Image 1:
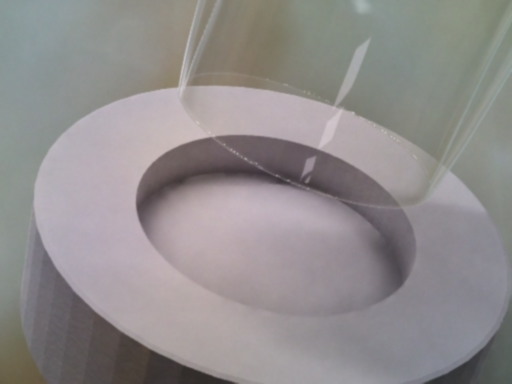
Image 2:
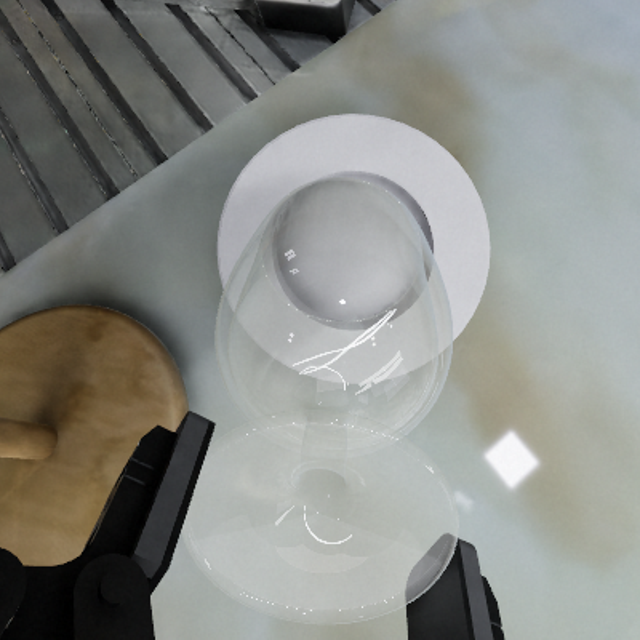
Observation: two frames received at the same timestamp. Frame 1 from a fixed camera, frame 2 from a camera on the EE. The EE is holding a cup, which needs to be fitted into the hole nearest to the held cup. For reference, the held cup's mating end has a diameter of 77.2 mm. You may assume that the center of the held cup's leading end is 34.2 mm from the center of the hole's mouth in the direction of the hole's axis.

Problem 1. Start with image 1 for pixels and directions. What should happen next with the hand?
Tilt the cup's tail end 7.6 degrees left and 13.4 degrees closer to the camera, pivoting on its leading end. Shift the cup 2 mm left and 8 mm farther from the camera. Then slide it straight in.
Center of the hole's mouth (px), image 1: (277, 218)
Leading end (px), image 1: (306, 137)
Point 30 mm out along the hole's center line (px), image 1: (300, 132)
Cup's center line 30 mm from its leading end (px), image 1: (350, 35)
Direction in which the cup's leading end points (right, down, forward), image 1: [-0.36, 0.85, 0.38]
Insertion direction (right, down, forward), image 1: [-0.20, 0.79, 0.58]
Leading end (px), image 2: (341, 253)
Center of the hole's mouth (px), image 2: (352, 251)
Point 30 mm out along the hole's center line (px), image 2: (352, 264)
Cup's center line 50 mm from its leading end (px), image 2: (336, 315)
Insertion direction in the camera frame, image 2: [0.02, -0.08, 1.00]
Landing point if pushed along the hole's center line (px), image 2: (342, 239)
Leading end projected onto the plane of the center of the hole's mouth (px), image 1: (279, 235)

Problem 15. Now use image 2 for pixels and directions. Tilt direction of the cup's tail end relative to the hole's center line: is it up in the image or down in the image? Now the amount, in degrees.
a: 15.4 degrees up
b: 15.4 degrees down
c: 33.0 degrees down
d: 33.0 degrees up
b
